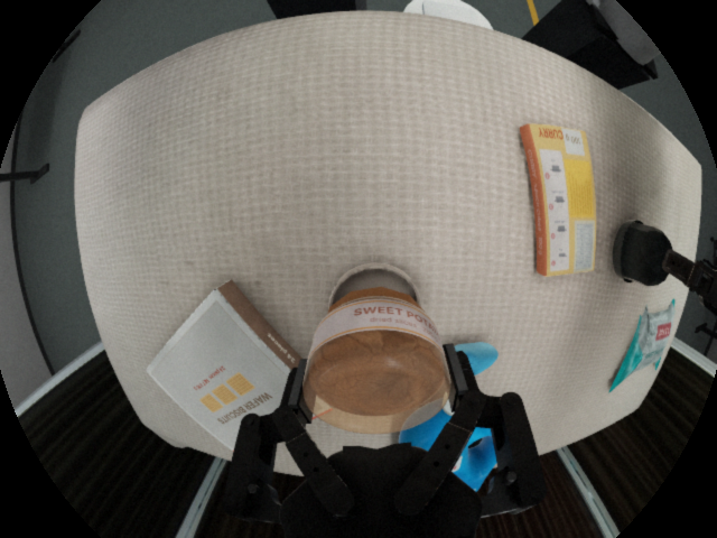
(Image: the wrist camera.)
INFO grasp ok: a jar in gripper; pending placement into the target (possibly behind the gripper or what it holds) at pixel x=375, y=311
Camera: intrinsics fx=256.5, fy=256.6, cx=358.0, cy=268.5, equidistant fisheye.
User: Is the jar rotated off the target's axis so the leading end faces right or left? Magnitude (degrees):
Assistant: 0.9° right

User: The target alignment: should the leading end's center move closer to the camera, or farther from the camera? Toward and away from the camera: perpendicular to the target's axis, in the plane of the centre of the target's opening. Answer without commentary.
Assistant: farther

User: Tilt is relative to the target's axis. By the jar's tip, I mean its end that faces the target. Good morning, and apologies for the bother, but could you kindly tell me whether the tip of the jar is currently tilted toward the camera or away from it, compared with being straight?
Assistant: Toward

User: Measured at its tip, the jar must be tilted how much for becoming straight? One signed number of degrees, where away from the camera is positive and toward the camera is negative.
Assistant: +13.3°
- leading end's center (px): (375, 331)
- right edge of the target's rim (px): (419, 309)
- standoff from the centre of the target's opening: 42.0 mm
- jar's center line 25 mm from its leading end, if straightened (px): (376, 350)
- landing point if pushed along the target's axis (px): (374, 308)
